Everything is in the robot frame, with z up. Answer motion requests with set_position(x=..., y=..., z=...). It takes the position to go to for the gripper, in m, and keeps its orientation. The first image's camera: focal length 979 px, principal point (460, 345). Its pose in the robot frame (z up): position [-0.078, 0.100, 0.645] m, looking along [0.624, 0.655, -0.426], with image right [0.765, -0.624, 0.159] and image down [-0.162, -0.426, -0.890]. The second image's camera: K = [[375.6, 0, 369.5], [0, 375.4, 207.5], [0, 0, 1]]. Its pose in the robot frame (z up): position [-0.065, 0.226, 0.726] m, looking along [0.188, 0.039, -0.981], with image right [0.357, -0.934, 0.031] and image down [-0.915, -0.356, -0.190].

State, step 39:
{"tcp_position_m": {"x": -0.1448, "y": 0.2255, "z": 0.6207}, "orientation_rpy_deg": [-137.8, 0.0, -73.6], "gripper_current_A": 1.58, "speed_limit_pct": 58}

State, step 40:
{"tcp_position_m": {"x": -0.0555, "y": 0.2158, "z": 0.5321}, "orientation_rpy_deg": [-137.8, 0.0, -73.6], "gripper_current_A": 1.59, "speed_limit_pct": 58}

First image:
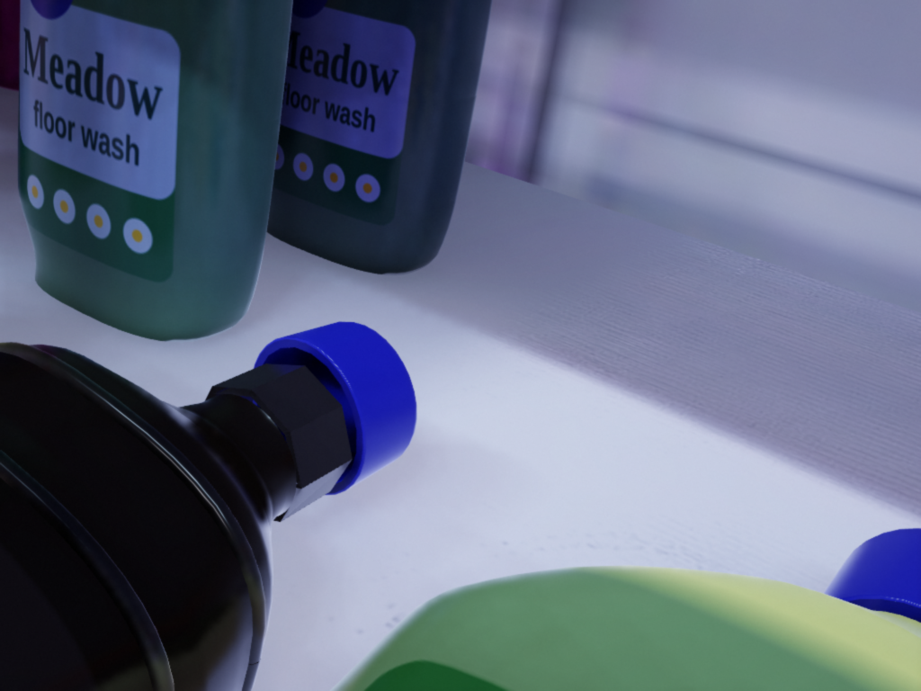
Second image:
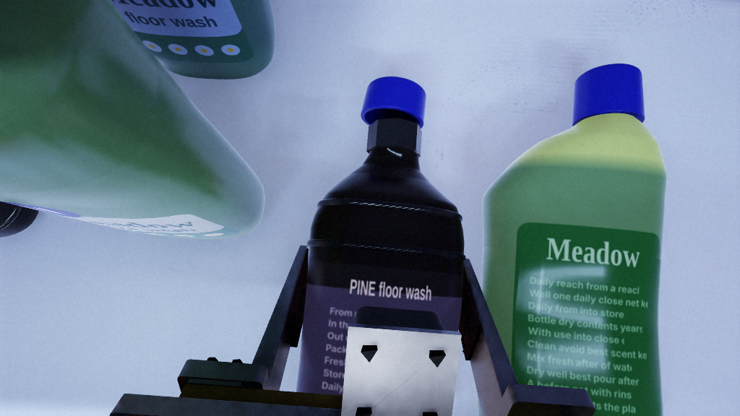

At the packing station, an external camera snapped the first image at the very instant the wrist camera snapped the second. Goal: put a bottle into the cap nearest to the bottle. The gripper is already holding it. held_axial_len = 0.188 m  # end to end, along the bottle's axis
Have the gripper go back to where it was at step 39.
set_position(x=-0.1448, y=0.2255, z=0.6207)
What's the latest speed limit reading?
58%
